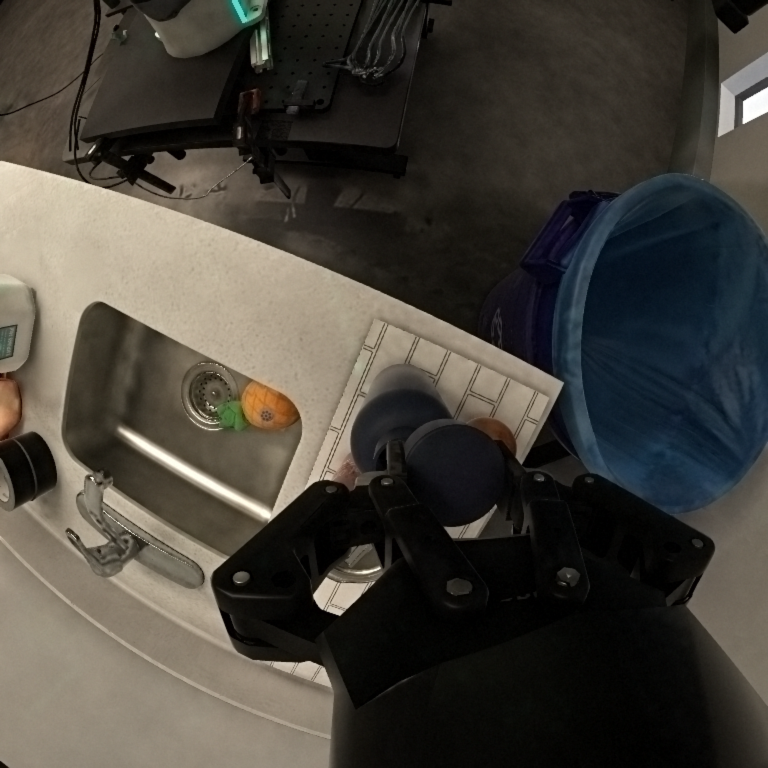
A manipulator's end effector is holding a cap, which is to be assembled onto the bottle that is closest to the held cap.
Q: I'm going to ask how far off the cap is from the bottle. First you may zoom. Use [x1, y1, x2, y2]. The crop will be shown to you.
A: [340, 370, 550, 580]
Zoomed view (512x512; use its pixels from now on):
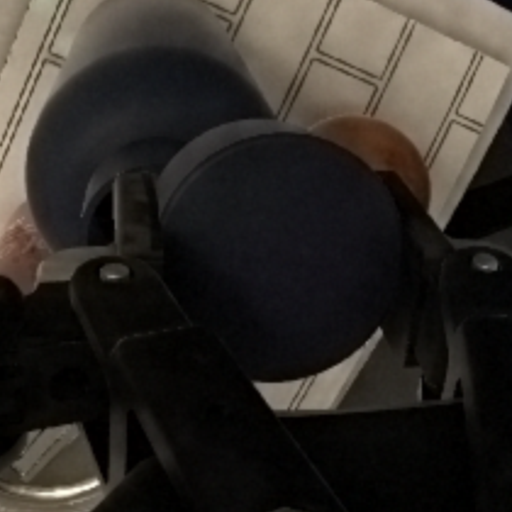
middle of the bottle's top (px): (159, 241)
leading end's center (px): (255, 228)
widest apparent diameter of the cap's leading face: 221 px
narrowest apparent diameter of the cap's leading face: 210 px
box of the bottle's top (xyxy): [78, 164, 240, 313]
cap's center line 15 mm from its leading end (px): (268, 245)
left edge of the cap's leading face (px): (145, 248)
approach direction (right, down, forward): [0.04, -0.16, 0.99]
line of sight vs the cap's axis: 14.7 degrees
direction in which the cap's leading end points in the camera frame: [0.01, 0.01, 1.00]
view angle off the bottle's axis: 21.9 degrees
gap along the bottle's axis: 27 mm
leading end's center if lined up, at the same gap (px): (161, 293)
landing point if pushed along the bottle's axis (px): (240, 183)
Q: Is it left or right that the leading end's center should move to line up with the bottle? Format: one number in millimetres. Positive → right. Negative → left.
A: -20
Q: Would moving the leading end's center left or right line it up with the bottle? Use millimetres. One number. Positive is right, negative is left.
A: -20
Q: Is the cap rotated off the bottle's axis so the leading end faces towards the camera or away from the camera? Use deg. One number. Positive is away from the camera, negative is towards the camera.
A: 8.9
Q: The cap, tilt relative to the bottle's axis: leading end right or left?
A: left
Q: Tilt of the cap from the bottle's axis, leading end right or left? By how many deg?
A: left, 3.5 degrees
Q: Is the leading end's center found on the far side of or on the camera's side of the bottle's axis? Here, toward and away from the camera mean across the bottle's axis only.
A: camera's side
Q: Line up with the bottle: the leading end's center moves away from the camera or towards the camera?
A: away
